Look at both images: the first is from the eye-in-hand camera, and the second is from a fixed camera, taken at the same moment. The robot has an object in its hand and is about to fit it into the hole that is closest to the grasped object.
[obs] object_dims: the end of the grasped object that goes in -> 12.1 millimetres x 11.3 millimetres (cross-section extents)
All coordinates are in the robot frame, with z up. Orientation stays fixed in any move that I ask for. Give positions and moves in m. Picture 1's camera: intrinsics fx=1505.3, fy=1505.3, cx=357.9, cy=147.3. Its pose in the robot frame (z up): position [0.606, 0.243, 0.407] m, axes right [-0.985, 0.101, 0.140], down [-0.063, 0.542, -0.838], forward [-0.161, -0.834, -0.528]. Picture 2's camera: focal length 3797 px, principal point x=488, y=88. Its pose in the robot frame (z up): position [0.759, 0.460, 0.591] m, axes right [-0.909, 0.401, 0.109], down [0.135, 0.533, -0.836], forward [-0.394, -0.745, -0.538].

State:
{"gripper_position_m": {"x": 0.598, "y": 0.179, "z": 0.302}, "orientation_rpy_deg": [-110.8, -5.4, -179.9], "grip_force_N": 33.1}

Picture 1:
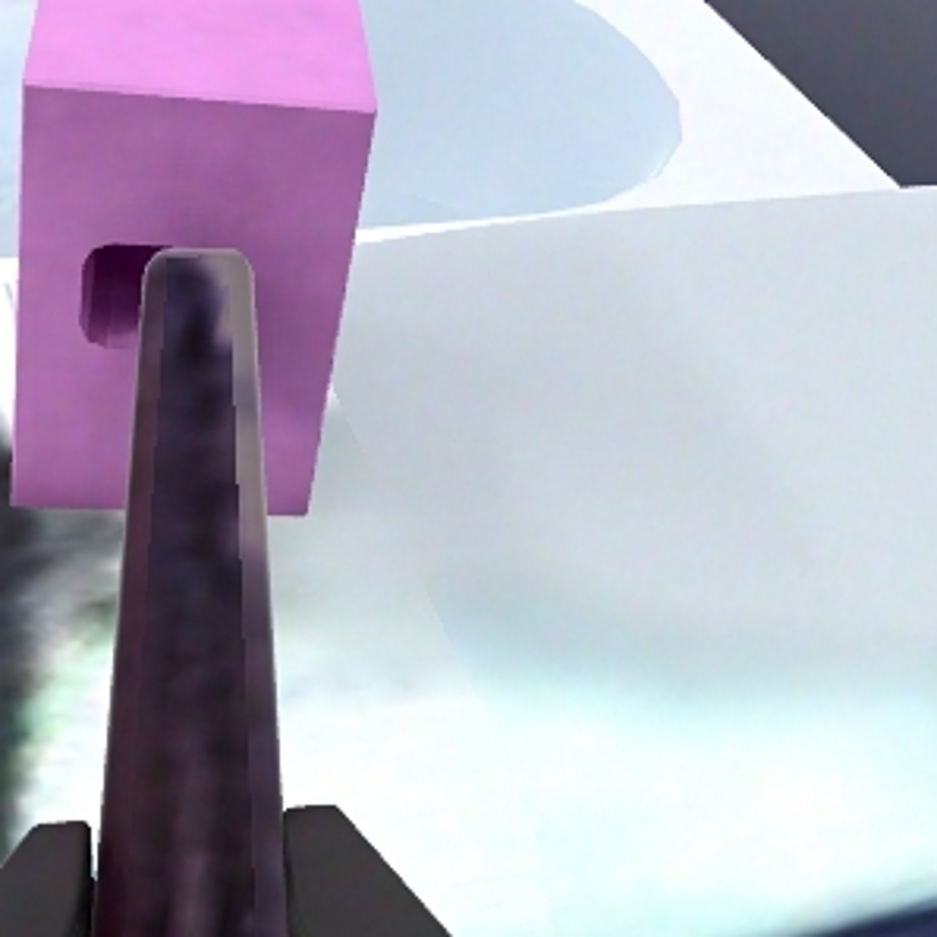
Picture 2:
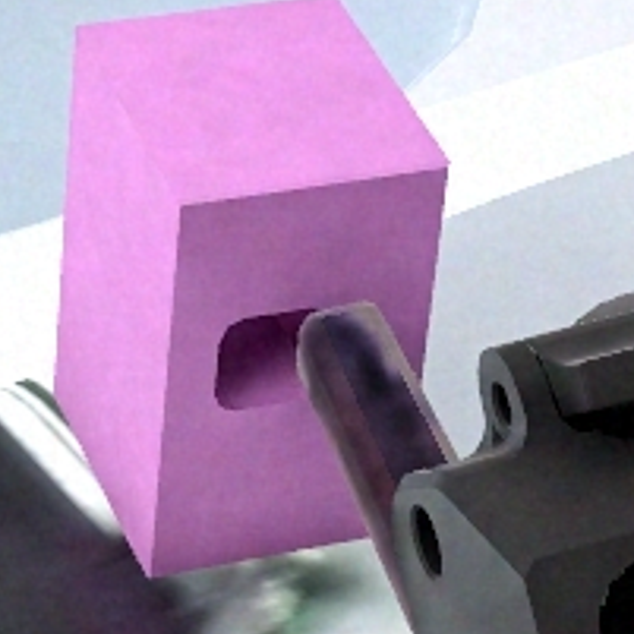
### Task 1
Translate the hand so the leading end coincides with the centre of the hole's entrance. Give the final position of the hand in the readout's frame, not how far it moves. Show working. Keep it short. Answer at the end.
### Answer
Now at {"x": 0.598, "y": 0.179, "z": 0.302}
Move by {"x": 0.004, "y": -0.007, "z": -0.009}
x: 0.598 + 0.004 = 0.602
y: 0.179 - 0.007 = 0.172
z: 0.302 - 0.009 = 0.293
Final answer: {"x": 0.602, "y": 0.172, "z": 0.293}
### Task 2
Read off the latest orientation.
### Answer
[-110.8, -5.4, -179.9]
